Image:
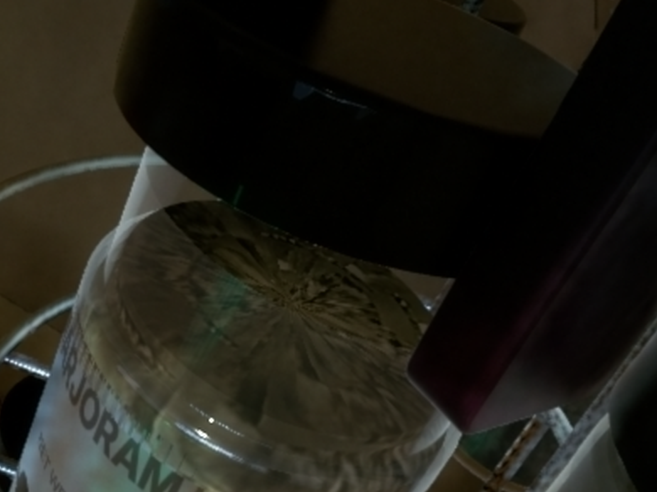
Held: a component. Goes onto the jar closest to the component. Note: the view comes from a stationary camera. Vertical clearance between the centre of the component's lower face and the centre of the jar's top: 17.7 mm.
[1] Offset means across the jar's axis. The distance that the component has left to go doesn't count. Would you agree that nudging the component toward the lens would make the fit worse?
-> No
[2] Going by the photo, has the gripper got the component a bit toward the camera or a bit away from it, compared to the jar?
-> A bit away from the camera, 1.6 mm.
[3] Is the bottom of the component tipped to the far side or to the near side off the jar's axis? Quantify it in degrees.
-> 2.2° to the near side
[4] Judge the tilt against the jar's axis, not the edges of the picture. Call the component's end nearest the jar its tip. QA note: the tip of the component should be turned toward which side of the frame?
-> Left
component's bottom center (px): x=337, y=144
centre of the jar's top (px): x=291, y=302
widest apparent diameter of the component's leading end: 479 px
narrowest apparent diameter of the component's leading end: 170 px
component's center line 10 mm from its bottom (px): x=376, y=49
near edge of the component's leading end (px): x=287, y=236
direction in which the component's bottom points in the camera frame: [-0.29, 0.84, 0.46]
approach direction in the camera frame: [-0.32, 0.80, 0.50]
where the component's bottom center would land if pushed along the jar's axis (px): x=271, y=283
